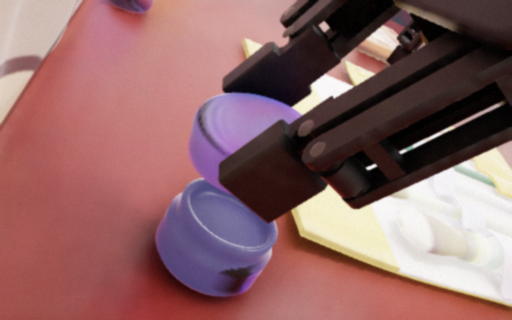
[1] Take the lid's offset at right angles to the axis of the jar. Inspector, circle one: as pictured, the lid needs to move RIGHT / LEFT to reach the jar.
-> Right
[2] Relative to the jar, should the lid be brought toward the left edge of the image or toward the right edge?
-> It should be brought toward the right edge.
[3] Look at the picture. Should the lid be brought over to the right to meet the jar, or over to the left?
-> right
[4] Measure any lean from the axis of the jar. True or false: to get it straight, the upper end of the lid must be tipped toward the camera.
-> False
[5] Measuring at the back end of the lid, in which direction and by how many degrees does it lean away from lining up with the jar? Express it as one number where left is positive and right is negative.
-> +11°
